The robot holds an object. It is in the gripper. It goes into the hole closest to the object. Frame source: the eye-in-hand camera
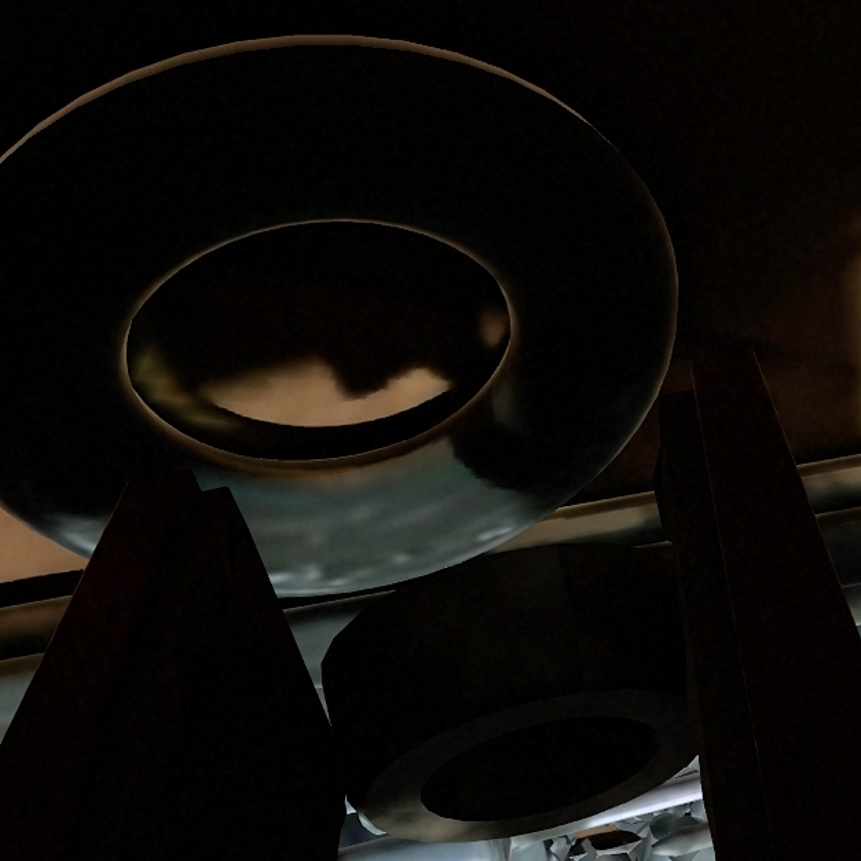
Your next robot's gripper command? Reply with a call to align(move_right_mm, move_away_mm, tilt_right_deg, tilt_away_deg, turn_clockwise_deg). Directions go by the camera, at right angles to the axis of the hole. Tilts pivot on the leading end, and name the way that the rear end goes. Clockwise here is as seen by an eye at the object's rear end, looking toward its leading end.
align(-8.8, 0.4, -1, -8, 0)

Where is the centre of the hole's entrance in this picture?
[331, 400]

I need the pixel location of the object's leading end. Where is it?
[514, 641]

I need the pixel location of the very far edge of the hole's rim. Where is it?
[363, 544]

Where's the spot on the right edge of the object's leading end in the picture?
[697, 601]

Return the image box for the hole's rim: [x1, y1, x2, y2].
[74, 217, 565, 551]

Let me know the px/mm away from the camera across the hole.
9.9

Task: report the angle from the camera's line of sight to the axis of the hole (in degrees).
47 degrees

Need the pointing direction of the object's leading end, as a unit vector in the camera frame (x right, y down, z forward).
[-0.26, -0.79, 0.55]

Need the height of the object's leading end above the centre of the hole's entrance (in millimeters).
22.7 mm

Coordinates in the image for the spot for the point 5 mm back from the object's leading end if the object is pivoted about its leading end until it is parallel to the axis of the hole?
[529, 712]

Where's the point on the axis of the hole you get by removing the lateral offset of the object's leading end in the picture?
[368, 675]

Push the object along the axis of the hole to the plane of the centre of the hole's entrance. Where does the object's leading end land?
[457, 374]

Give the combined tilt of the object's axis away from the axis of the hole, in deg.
8 degrees
